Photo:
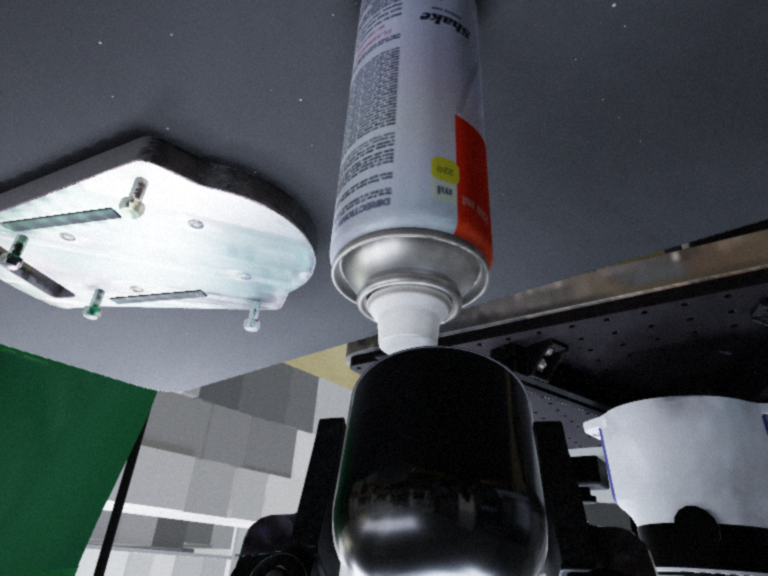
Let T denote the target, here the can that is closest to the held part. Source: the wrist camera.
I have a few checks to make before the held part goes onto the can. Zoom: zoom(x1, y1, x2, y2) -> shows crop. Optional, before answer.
zoom(200, 186, 590, 576)
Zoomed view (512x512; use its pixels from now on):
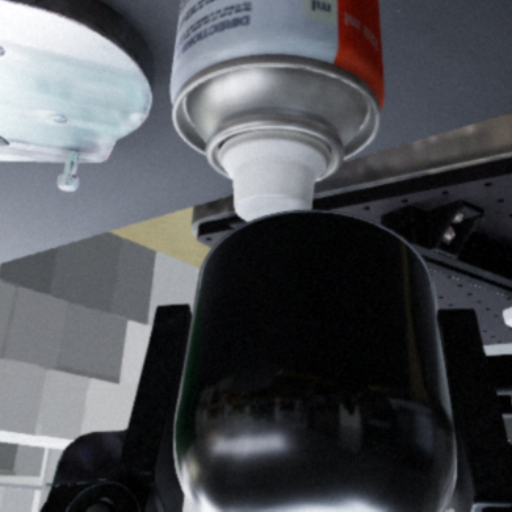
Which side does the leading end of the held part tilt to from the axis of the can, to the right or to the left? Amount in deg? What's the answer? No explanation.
1° right
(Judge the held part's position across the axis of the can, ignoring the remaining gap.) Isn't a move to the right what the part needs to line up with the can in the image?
No
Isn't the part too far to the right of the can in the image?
Yes
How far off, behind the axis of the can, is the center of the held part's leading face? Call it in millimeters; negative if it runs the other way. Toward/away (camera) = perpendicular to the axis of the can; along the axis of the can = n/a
10.3
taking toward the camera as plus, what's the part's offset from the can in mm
-10.3 mm
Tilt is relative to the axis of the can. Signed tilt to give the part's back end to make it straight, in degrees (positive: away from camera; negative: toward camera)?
+24°
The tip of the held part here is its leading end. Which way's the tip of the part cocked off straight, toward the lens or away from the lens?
Away
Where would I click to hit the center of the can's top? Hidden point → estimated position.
(272, 213)
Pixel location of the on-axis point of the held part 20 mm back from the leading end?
(312, 373)
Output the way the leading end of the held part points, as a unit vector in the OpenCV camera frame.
[0.10, -0.58, 0.81]
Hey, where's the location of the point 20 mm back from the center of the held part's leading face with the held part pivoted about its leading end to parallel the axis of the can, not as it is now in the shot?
(314, 390)
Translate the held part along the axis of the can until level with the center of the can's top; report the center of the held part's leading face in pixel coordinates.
(313, 231)
